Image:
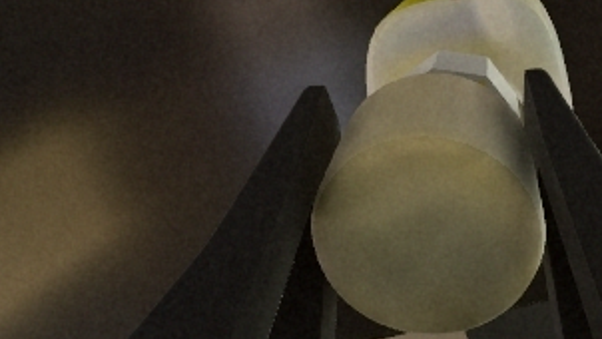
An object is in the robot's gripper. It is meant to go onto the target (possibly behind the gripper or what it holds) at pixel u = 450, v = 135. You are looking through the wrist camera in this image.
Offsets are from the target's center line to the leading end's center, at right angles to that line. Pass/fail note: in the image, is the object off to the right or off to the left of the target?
Off to the left
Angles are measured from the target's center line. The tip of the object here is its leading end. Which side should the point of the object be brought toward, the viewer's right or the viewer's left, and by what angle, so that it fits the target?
The viewer's right, 3°
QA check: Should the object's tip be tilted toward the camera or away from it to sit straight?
The tip should be tilted 7° away from the camera.
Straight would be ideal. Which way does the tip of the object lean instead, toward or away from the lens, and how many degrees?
Toward the lens, 7°
